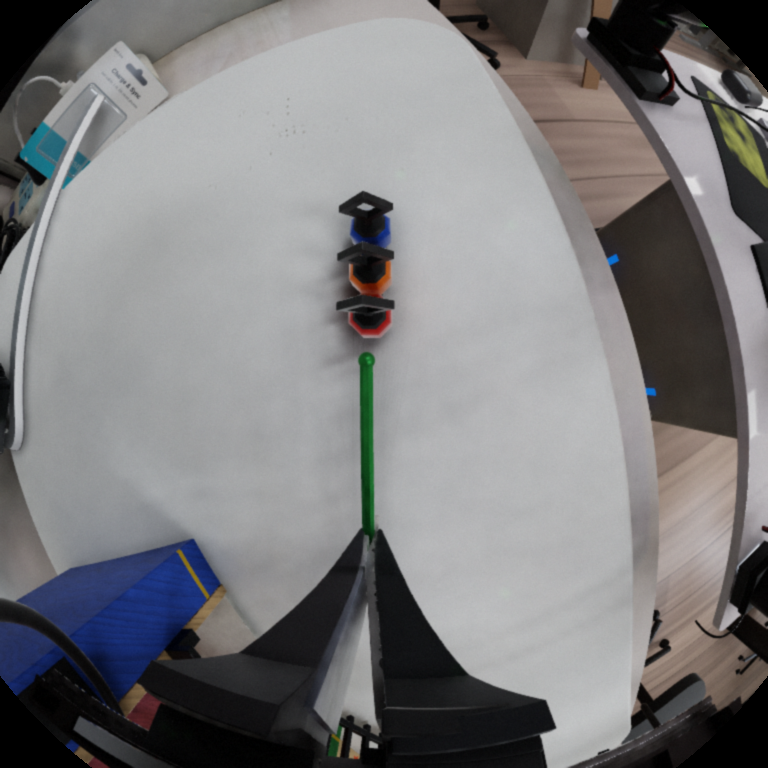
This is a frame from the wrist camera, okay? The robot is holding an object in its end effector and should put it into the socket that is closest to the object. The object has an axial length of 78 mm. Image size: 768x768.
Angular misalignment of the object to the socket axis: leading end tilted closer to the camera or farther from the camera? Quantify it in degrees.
farther, 3°
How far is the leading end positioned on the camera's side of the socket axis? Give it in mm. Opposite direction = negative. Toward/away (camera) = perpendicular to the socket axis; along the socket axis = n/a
3
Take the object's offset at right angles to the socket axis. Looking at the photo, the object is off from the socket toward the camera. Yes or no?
Yes
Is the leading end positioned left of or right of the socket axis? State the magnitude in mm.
0 mm
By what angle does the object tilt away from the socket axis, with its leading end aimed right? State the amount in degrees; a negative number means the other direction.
0
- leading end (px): (366, 351)
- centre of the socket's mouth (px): (365, 259)
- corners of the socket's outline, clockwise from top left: (347, 260), (363, 253), (383, 259), (367, 265)
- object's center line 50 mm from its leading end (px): (368, 508)
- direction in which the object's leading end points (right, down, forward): [-0.01, -1.00, 0.02]
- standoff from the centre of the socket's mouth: 31 mm
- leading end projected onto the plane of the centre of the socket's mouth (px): (366, 256)
